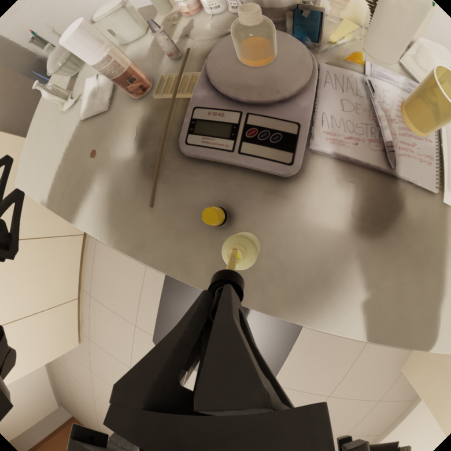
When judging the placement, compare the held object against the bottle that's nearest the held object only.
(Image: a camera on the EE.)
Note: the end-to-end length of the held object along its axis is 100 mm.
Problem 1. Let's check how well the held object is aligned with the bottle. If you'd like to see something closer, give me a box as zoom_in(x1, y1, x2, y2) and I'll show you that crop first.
zoom_in(190, 190, 290, 290)
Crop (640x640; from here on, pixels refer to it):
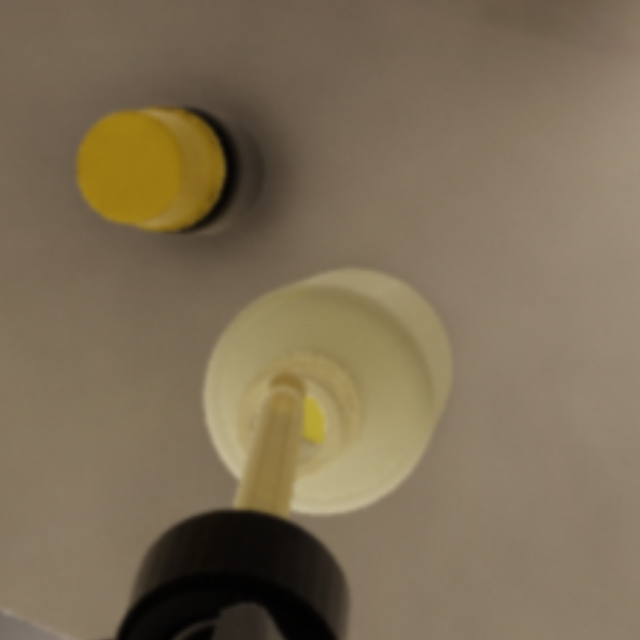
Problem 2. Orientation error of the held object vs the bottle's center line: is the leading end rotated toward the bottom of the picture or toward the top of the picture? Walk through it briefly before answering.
Leading end at (288, 382)
50 mm back along its center line: (253, 550)
If it were straight, that would be at (203, 442)
The difference has a component of 108.8 px toward the bottom of the picture
At about 8.6 px/mm, that's 108.8 / 8.6 = 12.7 mm
Its back end leans asin(12.7 / 50) = 15° that way, so its leading end points toward the top of the picture
Answer: Up
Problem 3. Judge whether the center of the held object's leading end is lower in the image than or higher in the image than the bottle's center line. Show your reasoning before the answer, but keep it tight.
Leading end at (288, 382), bottle at (288, 427)
Gap along the axis ≈ 2.7 mm
Pushed straight in, it lands at (291, 379)
Its miss has a component of 47.3 px toward the top of the picture
Scale that way ≈ 6.58 px/mm
Offset = 47.3 / 6.58 = 7.2 mm
Answer: Higher
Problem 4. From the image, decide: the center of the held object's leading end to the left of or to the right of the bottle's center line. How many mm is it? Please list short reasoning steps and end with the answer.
Leading end at (288, 382), bottle at (288, 427)
Gap along the axis ≈ 2.7 mm
Pushed straight in, it lands at (291, 379)
Its miss has a component of 3.2 px to the right
Scale that way ≈ 6.56 px/mm
Offset = 3.2 / 6.56 = 0.5 mm
Answer: 0.5 mm right
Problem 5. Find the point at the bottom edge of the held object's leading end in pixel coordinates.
(288, 399)
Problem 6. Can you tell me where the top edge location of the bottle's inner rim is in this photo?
(288, 390)
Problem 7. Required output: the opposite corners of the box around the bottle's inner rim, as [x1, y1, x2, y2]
[251, 390, 324, 463]
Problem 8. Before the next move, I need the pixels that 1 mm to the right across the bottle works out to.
6.5
